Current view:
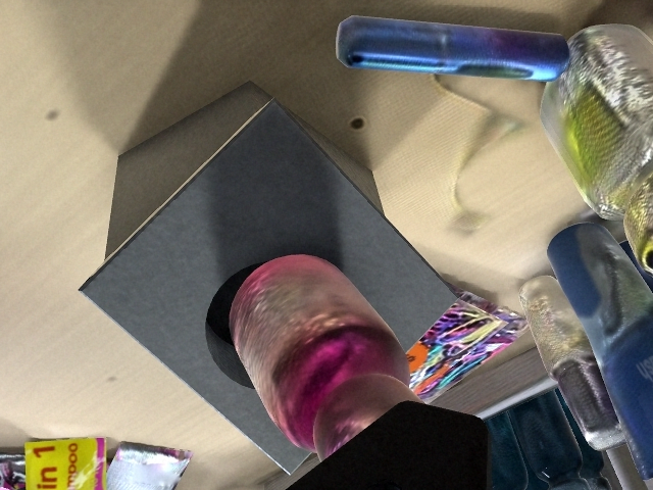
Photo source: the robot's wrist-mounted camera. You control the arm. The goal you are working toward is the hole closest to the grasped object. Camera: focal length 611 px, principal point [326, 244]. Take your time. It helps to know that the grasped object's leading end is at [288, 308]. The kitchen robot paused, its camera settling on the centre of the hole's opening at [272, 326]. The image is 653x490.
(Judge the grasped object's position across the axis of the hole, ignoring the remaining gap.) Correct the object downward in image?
Yes

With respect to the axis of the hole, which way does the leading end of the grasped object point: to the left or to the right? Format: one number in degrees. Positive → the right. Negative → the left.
-7

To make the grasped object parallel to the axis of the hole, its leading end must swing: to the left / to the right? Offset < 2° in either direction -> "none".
right

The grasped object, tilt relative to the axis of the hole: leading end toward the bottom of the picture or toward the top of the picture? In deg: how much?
12° up

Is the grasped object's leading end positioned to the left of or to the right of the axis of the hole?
right

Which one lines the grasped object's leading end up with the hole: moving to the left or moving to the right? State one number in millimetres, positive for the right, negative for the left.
-3.8
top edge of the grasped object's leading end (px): [292, 253]
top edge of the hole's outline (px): [271, 261]
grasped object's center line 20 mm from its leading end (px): [313, 344]
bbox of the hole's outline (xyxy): [205, 261, 336, 390]
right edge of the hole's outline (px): [337, 323]
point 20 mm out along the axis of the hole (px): [284, 347]
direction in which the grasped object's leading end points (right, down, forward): [-0.33, -0.32, 0.89]
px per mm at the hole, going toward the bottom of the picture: 3.7
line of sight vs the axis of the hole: 16°
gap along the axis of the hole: 3.5 mm
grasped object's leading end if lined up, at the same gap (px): [274, 329]
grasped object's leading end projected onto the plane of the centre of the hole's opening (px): [286, 306]
